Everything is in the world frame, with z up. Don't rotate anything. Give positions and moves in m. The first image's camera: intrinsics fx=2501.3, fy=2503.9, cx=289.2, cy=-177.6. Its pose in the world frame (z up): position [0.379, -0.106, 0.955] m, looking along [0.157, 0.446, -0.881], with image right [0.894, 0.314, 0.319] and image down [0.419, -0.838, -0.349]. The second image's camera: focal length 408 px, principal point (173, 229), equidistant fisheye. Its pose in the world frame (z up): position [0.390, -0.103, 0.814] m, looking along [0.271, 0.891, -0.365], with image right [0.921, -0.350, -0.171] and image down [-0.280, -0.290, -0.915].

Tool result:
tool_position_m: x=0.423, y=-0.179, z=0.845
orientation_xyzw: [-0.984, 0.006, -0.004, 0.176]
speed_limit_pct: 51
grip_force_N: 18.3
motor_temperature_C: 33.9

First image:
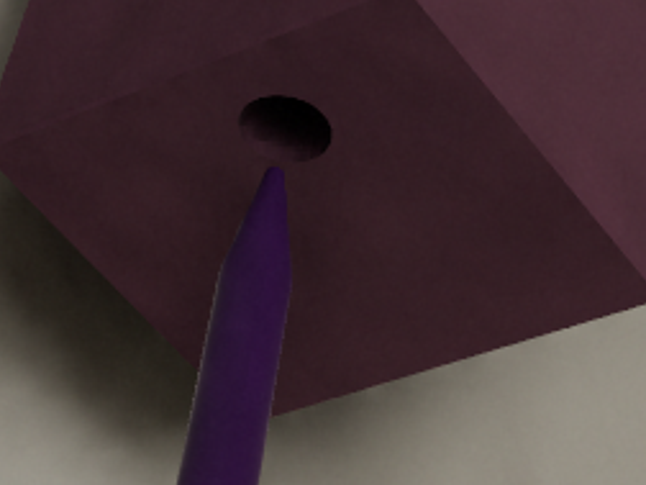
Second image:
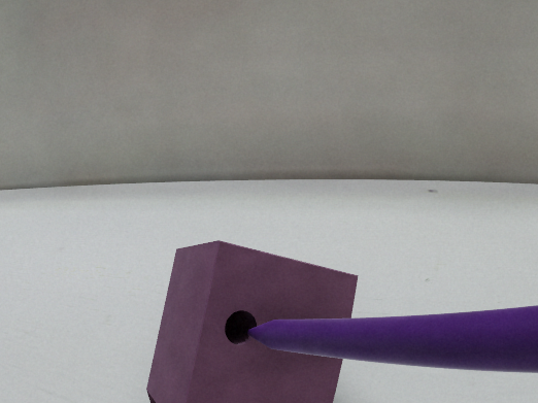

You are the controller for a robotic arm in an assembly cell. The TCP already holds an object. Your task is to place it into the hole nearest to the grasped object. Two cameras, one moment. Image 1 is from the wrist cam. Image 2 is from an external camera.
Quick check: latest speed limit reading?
51%
